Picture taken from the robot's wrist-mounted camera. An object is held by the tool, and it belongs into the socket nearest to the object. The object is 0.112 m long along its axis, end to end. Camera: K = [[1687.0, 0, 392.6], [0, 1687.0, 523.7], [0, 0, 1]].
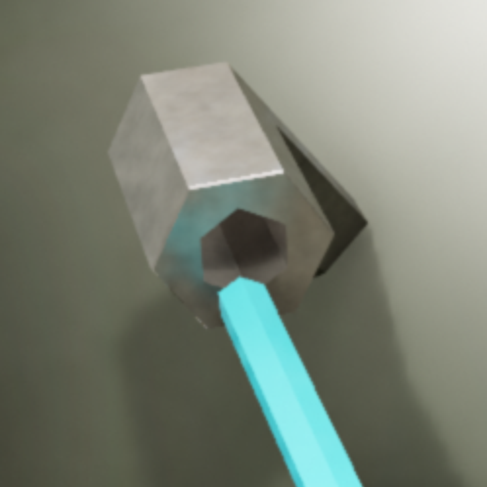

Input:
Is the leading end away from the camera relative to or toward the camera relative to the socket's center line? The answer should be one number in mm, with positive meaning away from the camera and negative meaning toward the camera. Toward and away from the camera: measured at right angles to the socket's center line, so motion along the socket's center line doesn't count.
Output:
4.5

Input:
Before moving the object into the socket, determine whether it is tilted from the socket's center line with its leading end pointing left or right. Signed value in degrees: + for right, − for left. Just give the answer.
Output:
0

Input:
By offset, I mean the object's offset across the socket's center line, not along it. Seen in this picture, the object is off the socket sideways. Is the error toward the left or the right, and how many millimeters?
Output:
Toward the left, 2.8 mm

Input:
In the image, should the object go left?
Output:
No

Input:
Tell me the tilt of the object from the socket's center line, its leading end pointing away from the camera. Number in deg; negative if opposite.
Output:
1

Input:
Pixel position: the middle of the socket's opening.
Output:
[244, 252]

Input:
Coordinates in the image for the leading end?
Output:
[242, 300]

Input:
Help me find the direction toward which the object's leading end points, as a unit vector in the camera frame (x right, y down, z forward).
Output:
[-0.28, -0.61, 0.74]

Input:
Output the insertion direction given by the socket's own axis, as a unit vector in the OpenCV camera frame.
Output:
[-0.29, -0.61, 0.73]

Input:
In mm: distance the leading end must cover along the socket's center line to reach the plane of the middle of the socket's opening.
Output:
3.4 mm

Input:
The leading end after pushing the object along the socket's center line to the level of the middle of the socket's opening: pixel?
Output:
[236, 287]

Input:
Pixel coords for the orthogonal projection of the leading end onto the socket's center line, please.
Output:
[250, 265]
